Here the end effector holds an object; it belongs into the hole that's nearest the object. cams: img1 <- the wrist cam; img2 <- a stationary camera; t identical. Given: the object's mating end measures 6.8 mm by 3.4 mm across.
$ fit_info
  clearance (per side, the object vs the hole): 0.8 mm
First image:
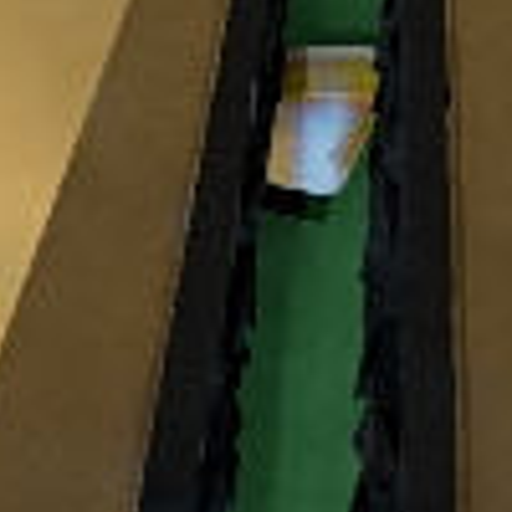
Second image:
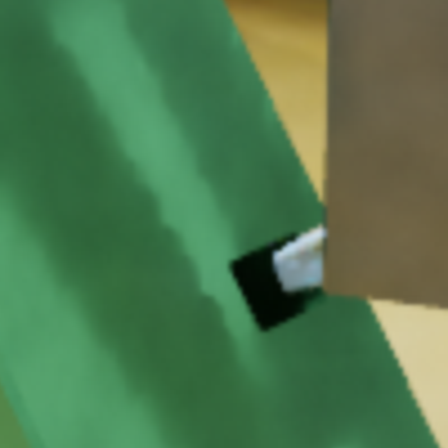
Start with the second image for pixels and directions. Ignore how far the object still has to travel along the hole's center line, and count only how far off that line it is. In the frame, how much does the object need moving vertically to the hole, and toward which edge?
0.6 mm, toward the bottom edge
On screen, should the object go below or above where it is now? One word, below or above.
below
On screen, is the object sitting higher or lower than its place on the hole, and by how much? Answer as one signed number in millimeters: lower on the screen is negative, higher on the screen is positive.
+0.6 mm
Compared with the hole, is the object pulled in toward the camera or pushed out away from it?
Pulled in
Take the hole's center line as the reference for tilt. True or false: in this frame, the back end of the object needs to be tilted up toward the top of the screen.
True
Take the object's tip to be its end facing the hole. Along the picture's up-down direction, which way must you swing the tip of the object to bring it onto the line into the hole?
Downward
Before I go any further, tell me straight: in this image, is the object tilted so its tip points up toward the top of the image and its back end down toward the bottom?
Yes
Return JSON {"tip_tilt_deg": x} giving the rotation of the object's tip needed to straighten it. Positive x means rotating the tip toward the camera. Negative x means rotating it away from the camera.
{"tip_tilt_deg": -7}
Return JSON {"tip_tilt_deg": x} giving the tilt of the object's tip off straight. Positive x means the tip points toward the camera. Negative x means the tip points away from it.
{"tip_tilt_deg": 7}
